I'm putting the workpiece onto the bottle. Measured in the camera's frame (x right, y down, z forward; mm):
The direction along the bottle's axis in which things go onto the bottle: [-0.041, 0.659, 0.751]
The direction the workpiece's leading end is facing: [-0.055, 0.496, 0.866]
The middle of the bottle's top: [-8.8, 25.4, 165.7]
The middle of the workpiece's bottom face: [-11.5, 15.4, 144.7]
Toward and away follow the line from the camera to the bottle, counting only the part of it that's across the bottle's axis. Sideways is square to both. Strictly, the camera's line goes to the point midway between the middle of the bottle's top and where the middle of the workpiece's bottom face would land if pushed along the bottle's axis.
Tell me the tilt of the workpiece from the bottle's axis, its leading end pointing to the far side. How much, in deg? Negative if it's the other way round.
11
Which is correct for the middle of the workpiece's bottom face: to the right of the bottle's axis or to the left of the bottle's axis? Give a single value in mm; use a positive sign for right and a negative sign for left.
-4
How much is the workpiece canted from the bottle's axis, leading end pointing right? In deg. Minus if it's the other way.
0
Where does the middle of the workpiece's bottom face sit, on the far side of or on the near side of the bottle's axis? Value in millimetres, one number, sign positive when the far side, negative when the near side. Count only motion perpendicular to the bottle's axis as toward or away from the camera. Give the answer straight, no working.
-6
